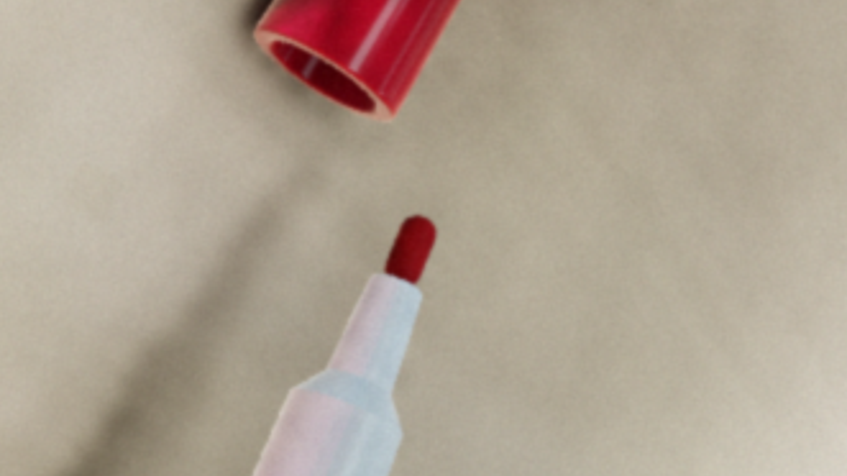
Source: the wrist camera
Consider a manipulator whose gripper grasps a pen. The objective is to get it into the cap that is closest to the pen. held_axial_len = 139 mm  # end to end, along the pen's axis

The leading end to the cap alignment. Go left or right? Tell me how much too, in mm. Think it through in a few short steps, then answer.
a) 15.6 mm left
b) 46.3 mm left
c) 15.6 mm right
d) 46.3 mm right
Leading end at (423, 218), cap at (323, 77)
Gap along the axis ≈ 8.3 mm
Pushed straight in, it lands at (468, 143)
Its miss has a component of 158.6 px right
Scale that way ≈ 10.19 px/mm
Offset = 158.6 / 10.19 = 15.6 mm
Answer: a
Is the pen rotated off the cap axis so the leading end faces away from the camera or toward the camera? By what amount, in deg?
Away, 11°
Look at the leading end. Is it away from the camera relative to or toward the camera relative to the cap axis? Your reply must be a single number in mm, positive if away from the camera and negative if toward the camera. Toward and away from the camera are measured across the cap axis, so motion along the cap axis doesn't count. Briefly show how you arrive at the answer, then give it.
Leading end at (423, 218), cap at (323, 77)
Gap along the axis ≈ 8.3 mm
Pushed straight in, it lands at (468, 143)
Its miss has a component of 20.6 px toward the camera
Scale that way ≈ 2.34 px/mm
Offset = 20.6 / 2.34 = 8.8 mm
Answer: -8.8
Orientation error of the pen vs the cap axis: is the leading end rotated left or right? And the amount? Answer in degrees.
Left, 8°
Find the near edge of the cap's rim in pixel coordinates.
(327, 63)
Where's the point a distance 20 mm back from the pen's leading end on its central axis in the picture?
(346, 412)
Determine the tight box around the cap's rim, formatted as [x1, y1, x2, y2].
[271, 41, 374, 111]
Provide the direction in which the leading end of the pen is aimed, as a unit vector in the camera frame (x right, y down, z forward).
[0.37, -0.90, 0.22]
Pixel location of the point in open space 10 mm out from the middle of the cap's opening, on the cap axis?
(272, 161)
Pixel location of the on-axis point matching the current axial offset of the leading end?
(280, 147)
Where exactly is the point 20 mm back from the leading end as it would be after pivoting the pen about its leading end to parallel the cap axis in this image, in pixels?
(314, 400)
